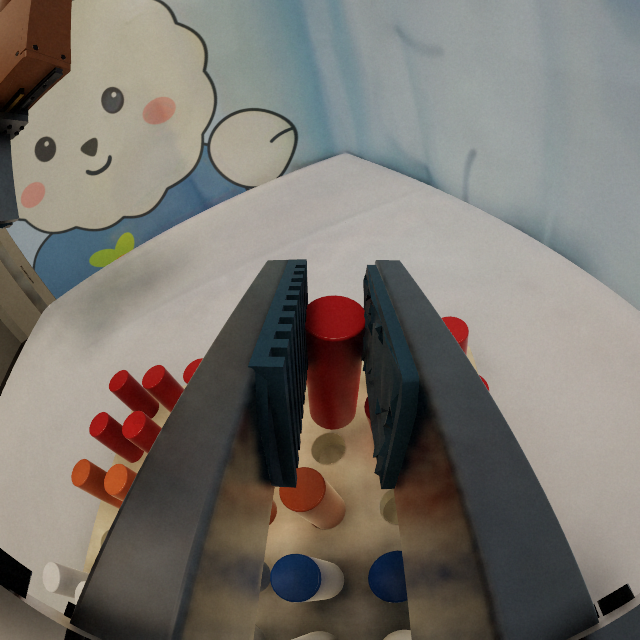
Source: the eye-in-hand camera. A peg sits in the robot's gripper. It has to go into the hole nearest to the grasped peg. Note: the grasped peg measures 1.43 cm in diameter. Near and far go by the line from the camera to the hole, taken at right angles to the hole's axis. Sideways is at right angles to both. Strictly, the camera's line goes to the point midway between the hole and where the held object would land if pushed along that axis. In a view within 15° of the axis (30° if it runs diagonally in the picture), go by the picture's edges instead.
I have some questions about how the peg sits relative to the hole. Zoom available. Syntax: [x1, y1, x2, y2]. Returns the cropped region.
[200, 270, 460, 530]
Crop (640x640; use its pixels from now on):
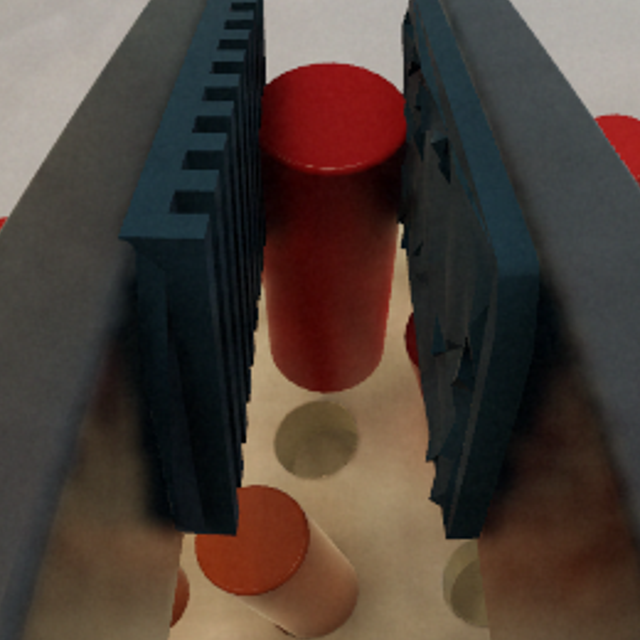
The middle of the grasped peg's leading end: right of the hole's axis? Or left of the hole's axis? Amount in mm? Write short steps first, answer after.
Lower end at [326, 344], hole at [315, 438]
Gap along the axis ≈ 32.2 mm
Pushed straight in, it lands at [375, 442]
Its miss has a component of 50.0 px right
Scale that way ≈ 6.23 px/mm
Offset = 50.0 / 6.23 = 8.0 mm
Answer: 8.0 mm right
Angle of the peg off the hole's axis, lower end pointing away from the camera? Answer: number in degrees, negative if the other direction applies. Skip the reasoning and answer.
7
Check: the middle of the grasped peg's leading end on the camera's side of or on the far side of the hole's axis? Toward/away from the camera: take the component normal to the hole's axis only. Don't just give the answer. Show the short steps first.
Lower end at [326, 344], hole at [315, 438]
Gap along the axis ≈ 32.2 mm
Pushed straight in, it lands at [375, 442]
Its miss has a component of 33.3 px towards the camera
Scale that way ≈ 5.46 px/mm
Offset = 33.3 / 5.46 = 6.1 mm
Answer: Camera's side
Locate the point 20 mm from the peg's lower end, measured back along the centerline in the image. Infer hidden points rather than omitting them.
[328, 250]
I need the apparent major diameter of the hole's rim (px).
86
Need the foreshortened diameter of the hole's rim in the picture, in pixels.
74
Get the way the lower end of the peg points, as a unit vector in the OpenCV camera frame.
[0.02, 0.72, 0.69]
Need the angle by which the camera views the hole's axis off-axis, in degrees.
28
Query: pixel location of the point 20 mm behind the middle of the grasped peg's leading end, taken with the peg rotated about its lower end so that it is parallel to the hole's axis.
[282, 252]
